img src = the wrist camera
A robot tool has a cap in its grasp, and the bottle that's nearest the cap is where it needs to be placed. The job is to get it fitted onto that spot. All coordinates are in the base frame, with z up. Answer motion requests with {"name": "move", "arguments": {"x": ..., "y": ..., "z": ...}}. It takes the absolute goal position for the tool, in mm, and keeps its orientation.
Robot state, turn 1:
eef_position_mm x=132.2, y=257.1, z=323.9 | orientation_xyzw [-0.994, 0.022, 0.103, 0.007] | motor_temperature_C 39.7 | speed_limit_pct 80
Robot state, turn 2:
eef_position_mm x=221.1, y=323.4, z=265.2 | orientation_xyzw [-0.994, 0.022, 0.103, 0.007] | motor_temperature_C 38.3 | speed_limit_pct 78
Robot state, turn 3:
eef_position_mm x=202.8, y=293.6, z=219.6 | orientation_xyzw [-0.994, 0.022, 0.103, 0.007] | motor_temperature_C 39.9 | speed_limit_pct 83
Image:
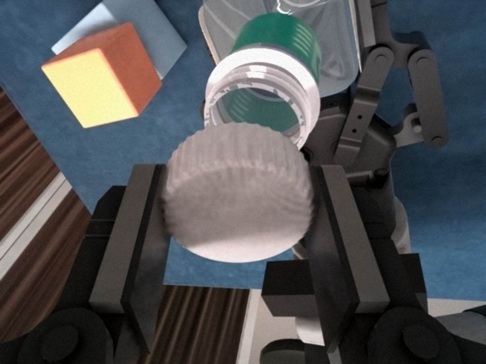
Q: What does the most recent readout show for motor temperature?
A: 39.9 C

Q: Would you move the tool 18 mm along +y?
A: {"name": "move", "arguments": {"x": 202.8, "y": 311.6, "z": 219.6}}

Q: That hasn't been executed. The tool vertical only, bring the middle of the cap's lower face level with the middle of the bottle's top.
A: {"name": "move", "arguments": {"x": 202.8, "y": 293.6, "z": 199.8}}

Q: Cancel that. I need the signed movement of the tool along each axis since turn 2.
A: x=-18.3, y=-29.8, z=-45.6
